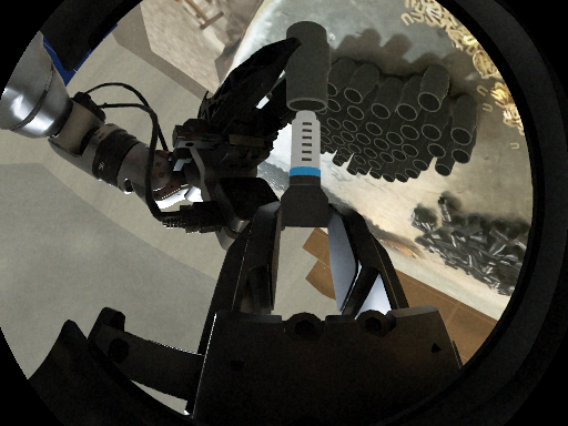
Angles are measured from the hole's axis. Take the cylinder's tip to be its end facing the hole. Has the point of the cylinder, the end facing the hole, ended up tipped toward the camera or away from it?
Away from it

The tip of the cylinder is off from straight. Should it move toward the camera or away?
toward

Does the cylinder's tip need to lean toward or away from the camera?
It needs to lean toward the camera.

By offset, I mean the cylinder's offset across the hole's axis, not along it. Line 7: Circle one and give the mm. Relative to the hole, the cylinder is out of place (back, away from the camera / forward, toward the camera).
Back, away from the camera, 3.5 mm

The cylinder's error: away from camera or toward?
Away from the camera.

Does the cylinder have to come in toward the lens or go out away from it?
in
